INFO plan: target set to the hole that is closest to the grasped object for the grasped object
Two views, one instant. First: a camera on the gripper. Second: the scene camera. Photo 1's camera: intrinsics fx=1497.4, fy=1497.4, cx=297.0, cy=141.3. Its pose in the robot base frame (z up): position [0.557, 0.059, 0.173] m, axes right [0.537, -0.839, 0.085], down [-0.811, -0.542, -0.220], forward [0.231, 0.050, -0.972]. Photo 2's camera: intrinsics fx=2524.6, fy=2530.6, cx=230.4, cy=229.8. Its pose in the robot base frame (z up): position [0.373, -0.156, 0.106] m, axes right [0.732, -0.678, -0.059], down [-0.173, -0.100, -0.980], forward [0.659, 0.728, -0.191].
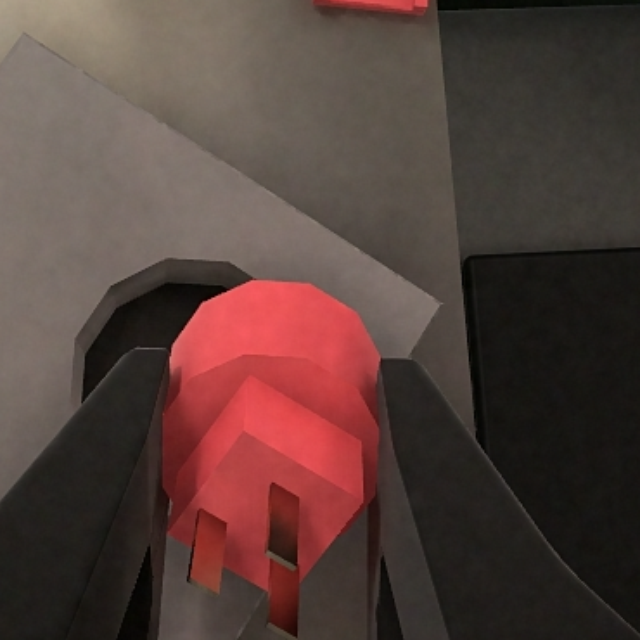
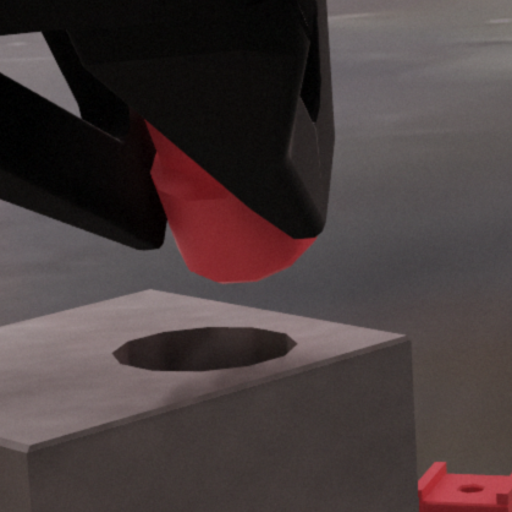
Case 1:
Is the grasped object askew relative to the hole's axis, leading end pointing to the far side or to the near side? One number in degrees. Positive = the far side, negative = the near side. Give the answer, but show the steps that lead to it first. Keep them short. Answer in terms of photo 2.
If it were straight, the grasped object would be seen about 79° from end-on
It's seen about 50° from end-on
Its back end leans 79 - 50 = 29° to the near side, so its leading end points to the far side
Answer: 29
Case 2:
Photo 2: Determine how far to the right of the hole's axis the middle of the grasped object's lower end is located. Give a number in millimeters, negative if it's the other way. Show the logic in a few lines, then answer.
Leading end at [252, 235], hole at [204, 348]
Gap along the axis ≈ 13.6 mm
Pushed straight in, it lands at [259, 349]
Its miss has a component of 54.5 px right
Scale that way ≈ 8.48 px/mm
Offset = 54.5 / 8.48 = 6.4 mm
Answer: 6.4
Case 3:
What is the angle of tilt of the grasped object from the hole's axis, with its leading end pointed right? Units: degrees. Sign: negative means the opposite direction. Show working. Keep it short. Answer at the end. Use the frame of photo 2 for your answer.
Leading end at [252, 235]
10 mm back along its center line: [229, 172]
If it were straight, that would be at [247, 151]
The difference has a component of 20.0 px left
At about 8.7 px/mm, that's 20.0 / 8.7 = 2.3 mm
Its back end leans asin(2.3 / 10) = 13° that way, so its leading end points right
Answer: 13
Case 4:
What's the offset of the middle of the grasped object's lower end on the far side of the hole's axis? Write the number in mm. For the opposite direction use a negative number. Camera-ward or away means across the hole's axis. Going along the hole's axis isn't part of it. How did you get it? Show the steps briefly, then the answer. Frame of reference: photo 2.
Leading end at [252, 235], hole at [204, 348]
Gap along the axis ≈ 13.6 mm
Pushed straight in, it lands at [259, 349]
Its miss has a component of 4.4 px to the near side
Scale that way ≈ 2.01 px/mm
Offset = 4.4 / 2.01 = 2.2 mm
Answer: -2.2
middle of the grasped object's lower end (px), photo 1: [275, 370]
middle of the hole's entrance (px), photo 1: [190, 376]
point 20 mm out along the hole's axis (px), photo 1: [194, 358]
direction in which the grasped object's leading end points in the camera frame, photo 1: [0.02, -0.33, 0.95]
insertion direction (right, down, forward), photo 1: [-0.08, 0.22, 0.97]
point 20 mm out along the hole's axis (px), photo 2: [194, 181]
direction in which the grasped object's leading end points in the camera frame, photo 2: [0.27, 0.72, 0.64]
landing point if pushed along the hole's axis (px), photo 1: [265, 381]
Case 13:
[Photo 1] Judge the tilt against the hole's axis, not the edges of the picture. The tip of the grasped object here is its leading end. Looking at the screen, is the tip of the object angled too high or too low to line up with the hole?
Too high
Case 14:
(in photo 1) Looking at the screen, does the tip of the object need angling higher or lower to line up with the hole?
Lower
